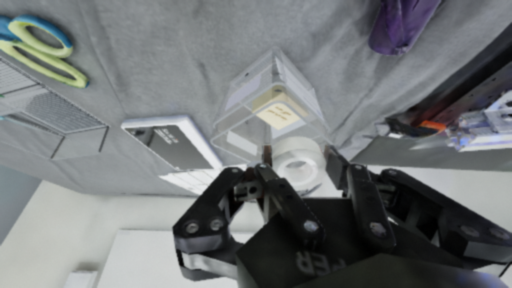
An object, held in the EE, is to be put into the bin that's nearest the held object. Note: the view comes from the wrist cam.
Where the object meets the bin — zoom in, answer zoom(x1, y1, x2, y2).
zoom(160, 0, 430, 270)
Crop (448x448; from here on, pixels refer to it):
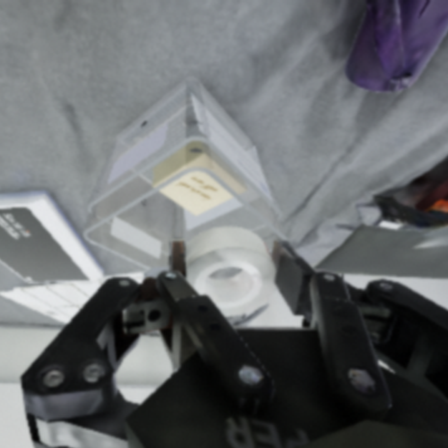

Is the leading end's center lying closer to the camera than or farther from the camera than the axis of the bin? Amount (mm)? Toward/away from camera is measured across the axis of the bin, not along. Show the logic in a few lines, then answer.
Leading end at (222, 262), bin at (185, 240)
Gap along the axis ≈ 18.9 mm
Pushed straight in, it lands at (220, 235)
Its miss has a component of 2.8 px closer to the camera
Scale that way ≈ 0.8 px/mm
Offset = 2.8 / 0.8 = 3.5 mm
Answer: 3.5 mm closer

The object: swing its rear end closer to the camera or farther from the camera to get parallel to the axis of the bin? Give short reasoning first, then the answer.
If it were straight, the object would be seen about 64° from end-on
It's seen about 42° from end-on
Its rear end leans 64 - 42 = 22° closer to the camera, so its leading end points farther from the camera
Answer: Farther
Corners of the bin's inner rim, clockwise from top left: (81, 236), (198, 166), (288, 244), (177, 280)
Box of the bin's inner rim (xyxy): [81, 166, 288, 280]
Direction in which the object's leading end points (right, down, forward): [0.01, -0.60, 0.80]
